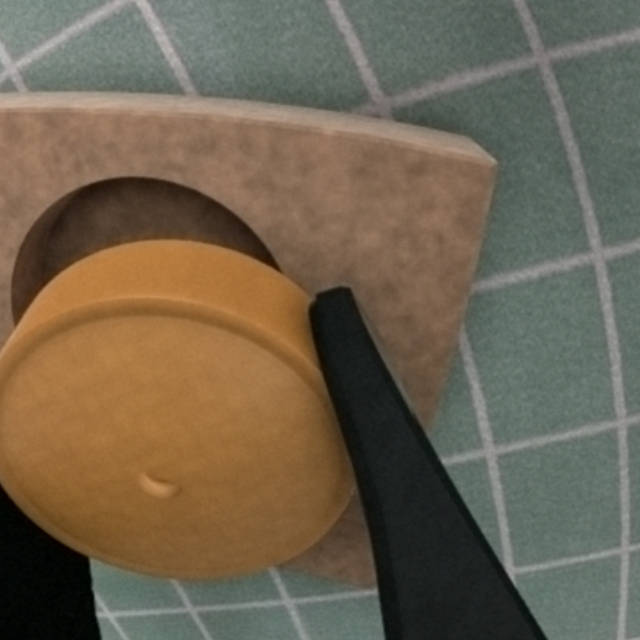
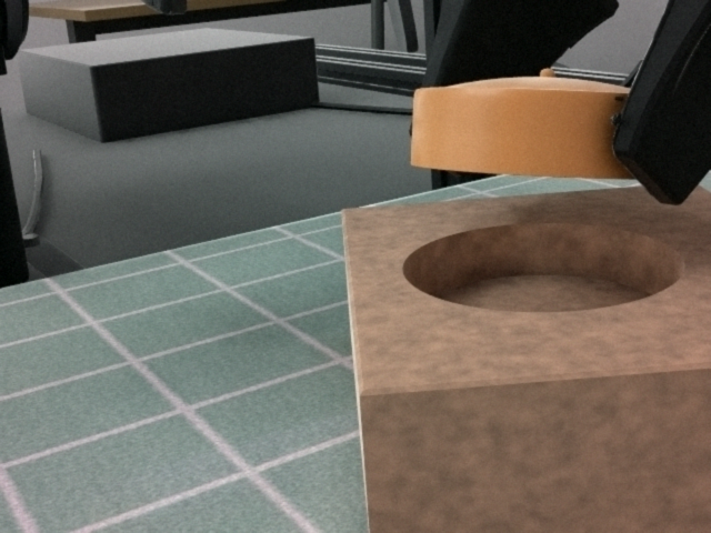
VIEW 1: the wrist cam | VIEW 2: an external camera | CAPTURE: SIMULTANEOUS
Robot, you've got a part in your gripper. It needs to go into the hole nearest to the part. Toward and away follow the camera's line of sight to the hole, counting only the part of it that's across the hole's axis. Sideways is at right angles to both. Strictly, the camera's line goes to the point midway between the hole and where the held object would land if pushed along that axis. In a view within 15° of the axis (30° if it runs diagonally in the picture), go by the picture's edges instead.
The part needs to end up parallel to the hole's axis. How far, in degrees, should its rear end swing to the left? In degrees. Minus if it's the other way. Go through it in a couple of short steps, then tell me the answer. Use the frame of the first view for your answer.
Leading end at (178, 398)
20 mm back along its center line: (160, 477)
If it were straight, that would be at (138, 463)
The difference has a component of 26.6 px to the right
At about 6.44 px/mm, that's 26.6 / 6.44 = 4.1 mm
Its rear end leans asin(4.1 / 20) = 12° that way, so its leading end points to the left
Answer: 12
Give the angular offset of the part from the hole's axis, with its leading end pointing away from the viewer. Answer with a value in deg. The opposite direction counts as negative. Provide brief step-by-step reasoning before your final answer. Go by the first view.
Leading end at (178, 398)
20 mm back along its center line: (160, 477)
If it were straight, that would be at (138, 463)
The difference has a component of 1.4 px away from the viewer
At about 4.8 px/mm, that's 1.4 / 4.8 = 0.3 mm
Its rear end leans asin(0.3 / 20) = 1° that way, so its leading end points toward the viewer
Answer: -1
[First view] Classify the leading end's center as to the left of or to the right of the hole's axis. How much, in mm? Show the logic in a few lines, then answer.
Leading end at (178, 398), hole at (143, 327)
Gap along the axis ≈ 18.1 mm
Pushed straight in, it lands at (205, 353)
Its miss has a component of 65.2 px to the right
Scale that way ≈ 4.92 px/mm
Offset = 65.2 / 4.92 = 13.3 mm
Answer: right, 13.3 mm
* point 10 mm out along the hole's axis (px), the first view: (125, 348)
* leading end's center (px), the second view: (541, 170)
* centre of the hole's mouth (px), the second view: (540, 262)
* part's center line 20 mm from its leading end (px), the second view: (546, 84)
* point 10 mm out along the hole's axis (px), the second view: (539, 220)
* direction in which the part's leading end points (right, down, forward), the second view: [-0.04, 0.99, 0.14]
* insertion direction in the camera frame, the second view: [0.07, 0.95, 0.32]
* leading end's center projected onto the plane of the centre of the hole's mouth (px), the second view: (541, 243)
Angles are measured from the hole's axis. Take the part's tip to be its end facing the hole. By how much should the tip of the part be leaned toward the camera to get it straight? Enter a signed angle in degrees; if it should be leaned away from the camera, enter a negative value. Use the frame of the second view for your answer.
-11°
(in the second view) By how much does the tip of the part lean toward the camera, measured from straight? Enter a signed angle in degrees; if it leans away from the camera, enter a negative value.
11°
